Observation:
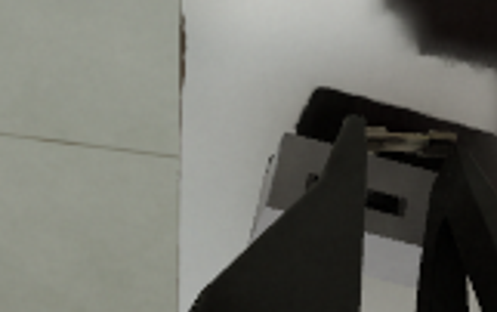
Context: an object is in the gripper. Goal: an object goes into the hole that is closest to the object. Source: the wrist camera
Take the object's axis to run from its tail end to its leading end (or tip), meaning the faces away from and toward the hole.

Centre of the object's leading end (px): (395, 150)
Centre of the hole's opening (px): (356, 195)
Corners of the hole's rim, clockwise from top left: (315, 175), (400, 198), (397, 214), (311, 192)
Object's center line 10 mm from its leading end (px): (408, 135)
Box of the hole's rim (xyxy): [311, 175, 400, 214]
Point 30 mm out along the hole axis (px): (389, 143)
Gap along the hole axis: 3.3 cm
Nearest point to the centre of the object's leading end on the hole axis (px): (392, 138)
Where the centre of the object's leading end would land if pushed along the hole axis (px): (358, 206)
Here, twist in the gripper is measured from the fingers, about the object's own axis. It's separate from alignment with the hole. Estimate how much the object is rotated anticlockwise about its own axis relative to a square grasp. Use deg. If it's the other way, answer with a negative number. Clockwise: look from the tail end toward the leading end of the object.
13
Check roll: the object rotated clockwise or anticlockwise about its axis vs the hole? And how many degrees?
12° anticlockwise
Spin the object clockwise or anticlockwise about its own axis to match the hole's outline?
Clockwise
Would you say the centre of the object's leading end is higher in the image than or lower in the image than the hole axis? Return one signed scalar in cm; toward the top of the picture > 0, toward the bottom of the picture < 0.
-0.3
